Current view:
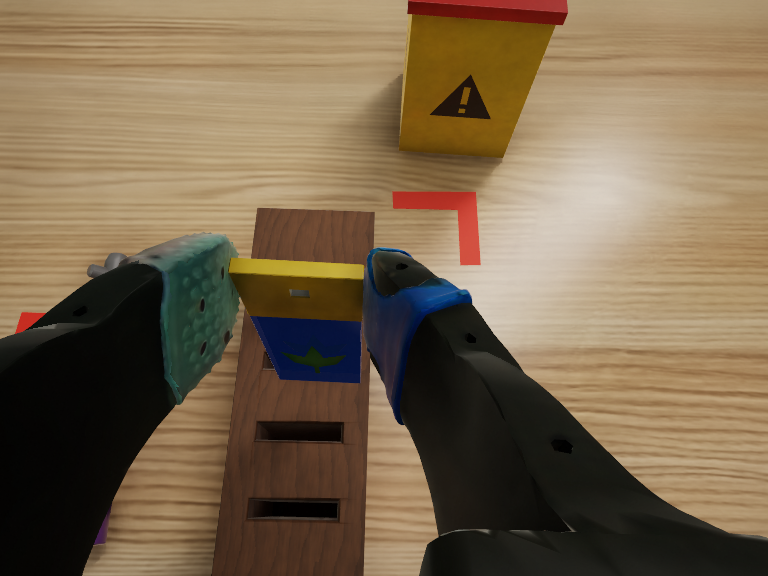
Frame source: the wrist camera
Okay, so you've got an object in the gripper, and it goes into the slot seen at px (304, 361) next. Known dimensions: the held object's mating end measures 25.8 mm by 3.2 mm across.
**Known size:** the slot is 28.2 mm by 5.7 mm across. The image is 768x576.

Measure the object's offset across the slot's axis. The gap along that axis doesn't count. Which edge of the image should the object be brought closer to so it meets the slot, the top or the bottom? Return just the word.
top
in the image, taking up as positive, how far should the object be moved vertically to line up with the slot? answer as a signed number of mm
+8.7 mm
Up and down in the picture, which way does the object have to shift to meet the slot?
Up
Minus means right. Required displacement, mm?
7.0 mm
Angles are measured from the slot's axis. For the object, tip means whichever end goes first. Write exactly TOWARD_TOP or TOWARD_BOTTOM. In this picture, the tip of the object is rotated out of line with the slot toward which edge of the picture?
TOWARD_BOTTOM
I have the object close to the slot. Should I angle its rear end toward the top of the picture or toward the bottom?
Bottom
